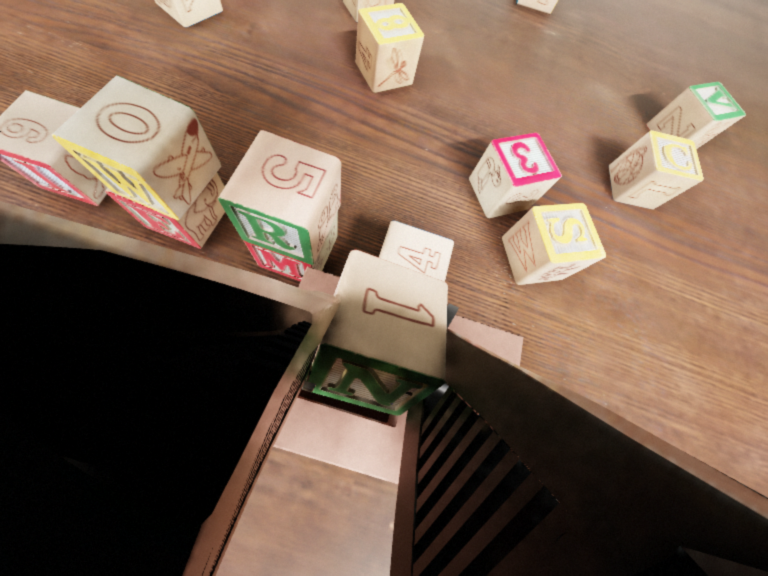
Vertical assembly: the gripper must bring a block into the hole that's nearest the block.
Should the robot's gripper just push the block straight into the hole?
Not yet. Swing the block's top 12° left and 17° down in the image, pivoting on its bottom. Twist it 3° clockwise, as seen from its top. Then guide it straight in.

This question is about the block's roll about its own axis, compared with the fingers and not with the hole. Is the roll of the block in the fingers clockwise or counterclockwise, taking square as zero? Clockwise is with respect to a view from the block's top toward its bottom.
Counterclockwise

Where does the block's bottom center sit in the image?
x=362, y=357

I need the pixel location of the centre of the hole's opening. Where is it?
x=360, y=358

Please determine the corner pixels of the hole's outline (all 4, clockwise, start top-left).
x=329, y=295, x=421, y=324, x=395, y=427, x=291, y=395

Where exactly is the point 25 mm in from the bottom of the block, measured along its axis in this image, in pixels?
x=389, y=317

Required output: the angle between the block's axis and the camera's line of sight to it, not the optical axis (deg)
29°

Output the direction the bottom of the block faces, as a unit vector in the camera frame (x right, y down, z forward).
[-0.33, 0.57, 0.75]

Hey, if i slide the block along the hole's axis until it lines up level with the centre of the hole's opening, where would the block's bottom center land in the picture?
x=360, y=359

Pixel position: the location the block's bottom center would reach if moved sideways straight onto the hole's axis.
x=362, y=355
